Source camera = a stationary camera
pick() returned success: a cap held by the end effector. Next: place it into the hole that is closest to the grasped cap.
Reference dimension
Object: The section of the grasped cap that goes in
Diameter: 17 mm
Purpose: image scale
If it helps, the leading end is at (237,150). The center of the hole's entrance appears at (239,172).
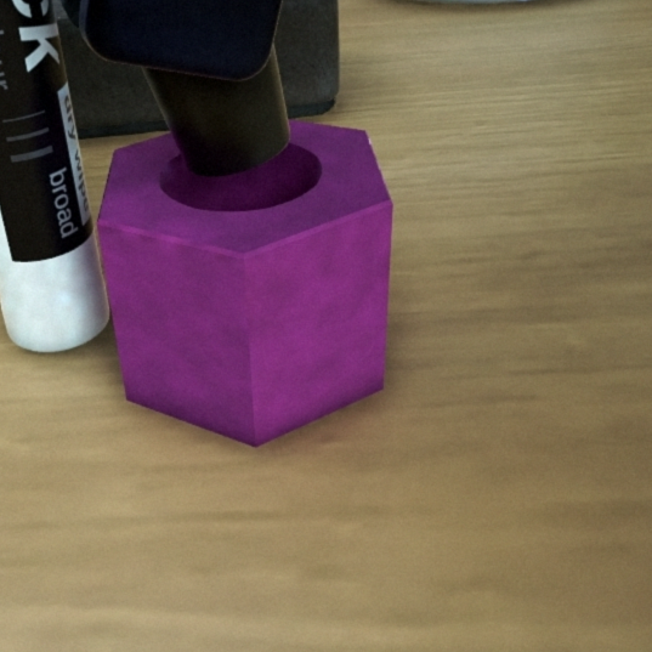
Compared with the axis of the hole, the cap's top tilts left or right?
left
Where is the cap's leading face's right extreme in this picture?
(291,134)
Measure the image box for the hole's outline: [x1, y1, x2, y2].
[159, 138, 321, 211]
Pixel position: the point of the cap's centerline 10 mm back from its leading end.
(217,84)
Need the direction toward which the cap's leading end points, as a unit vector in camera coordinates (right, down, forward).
[0.33, 0.80, 0.51]
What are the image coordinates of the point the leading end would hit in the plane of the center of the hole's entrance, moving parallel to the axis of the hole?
(239,170)
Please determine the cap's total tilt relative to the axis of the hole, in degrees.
13
